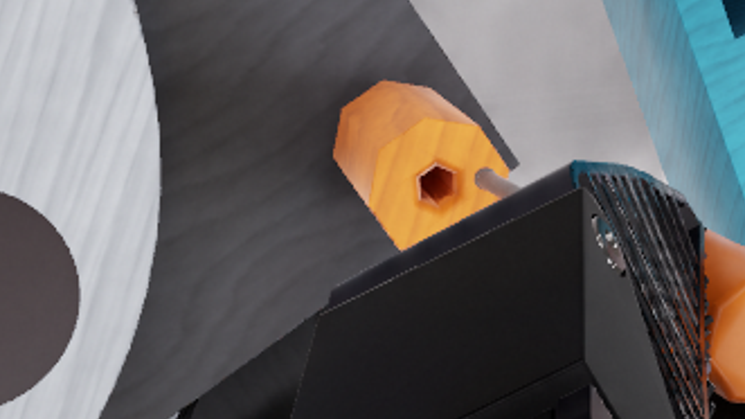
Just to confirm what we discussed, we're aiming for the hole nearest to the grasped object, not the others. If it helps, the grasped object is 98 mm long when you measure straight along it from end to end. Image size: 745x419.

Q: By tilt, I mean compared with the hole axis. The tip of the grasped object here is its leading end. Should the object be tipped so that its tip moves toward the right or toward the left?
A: Its tip should move toward the right.
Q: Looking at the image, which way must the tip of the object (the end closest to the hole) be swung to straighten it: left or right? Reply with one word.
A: right
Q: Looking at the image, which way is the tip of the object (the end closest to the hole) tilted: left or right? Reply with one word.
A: left
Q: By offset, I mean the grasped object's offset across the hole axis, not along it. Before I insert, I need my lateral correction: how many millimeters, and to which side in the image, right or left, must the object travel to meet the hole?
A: 4.4 mm, left
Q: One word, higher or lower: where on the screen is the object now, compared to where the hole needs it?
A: higher
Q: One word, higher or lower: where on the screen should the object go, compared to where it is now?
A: lower
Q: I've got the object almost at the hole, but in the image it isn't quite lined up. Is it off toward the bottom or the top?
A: top
